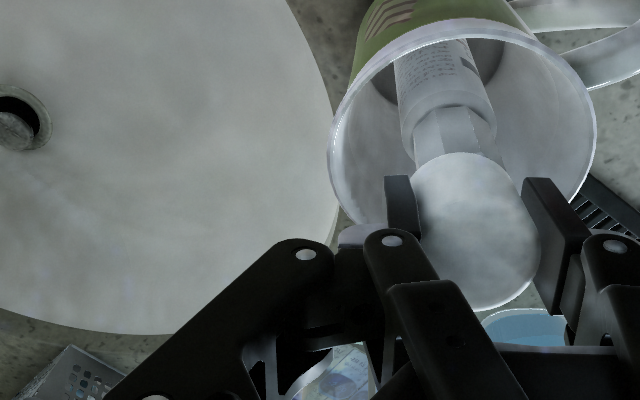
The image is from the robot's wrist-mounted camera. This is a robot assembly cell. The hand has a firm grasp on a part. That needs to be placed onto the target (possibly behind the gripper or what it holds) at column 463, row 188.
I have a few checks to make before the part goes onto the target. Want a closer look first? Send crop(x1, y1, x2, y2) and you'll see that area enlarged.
crop(370, 30, 640, 300)
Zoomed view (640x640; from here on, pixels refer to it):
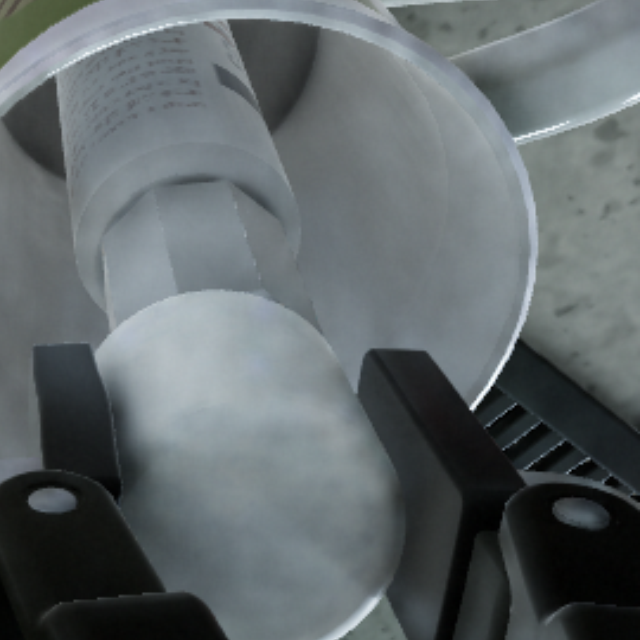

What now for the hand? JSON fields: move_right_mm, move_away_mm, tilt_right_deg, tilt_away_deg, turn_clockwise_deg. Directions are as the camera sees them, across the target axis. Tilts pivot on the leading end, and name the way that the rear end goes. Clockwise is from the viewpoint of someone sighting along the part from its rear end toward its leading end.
{"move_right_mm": 3.0, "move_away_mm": 5.4, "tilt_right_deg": -3, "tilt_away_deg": 12, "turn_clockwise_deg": 0}

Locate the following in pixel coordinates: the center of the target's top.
[221, 376]

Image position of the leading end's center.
[206, 412]

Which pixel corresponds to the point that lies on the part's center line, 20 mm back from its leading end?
[231, 482]

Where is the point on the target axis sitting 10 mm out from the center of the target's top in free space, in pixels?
[232, 419]

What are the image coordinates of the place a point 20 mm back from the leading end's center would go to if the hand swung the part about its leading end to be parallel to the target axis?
[230, 513]

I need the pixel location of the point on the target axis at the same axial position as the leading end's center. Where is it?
[237, 439]

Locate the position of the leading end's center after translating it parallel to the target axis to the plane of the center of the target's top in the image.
[191, 350]
